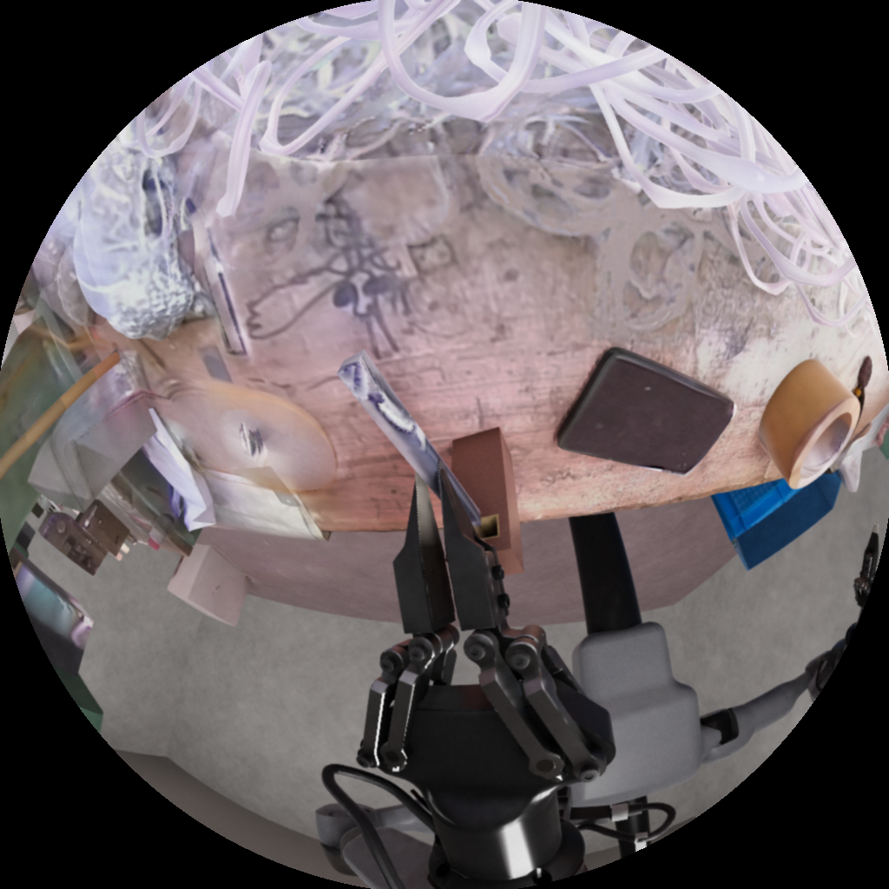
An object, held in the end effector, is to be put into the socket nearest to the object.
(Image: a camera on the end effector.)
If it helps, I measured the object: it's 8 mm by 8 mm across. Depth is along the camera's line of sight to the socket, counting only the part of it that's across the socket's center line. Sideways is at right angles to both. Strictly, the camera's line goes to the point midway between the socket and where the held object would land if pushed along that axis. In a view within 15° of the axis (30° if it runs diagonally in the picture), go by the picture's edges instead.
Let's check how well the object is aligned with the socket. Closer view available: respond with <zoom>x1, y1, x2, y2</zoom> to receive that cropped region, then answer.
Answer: <zoom>410, 470, 510, 570</zoom>
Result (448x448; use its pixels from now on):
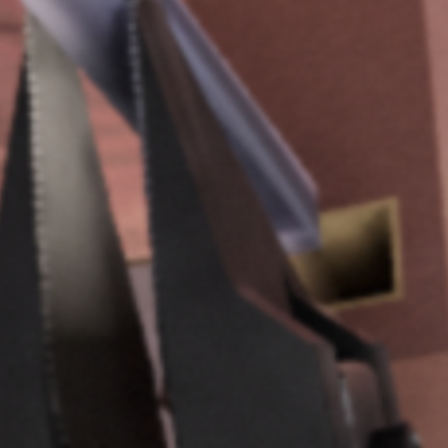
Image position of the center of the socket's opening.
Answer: [342, 257]
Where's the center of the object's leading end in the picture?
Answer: [284, 226]
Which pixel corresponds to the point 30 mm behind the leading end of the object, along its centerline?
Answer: [163, 74]
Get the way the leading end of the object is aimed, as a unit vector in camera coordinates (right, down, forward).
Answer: [0.44, 0.64, 0.63]
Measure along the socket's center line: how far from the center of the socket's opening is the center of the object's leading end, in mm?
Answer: 4.4 mm
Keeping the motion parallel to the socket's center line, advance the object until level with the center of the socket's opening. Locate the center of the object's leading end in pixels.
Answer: [298, 246]
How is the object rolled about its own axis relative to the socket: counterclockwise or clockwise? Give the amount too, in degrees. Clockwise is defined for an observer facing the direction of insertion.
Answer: Counterclockwise, 2.9 degrees
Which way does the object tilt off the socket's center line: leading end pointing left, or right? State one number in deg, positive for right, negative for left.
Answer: 2.9
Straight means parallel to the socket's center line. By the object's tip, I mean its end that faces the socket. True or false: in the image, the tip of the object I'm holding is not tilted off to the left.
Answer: True
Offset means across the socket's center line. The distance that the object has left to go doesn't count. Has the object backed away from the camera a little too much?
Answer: Yes
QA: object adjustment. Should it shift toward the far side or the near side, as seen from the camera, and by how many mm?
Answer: Near side, 4.6 mm
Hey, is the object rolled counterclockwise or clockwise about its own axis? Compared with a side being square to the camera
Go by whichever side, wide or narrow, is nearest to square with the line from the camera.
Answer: Clockwise
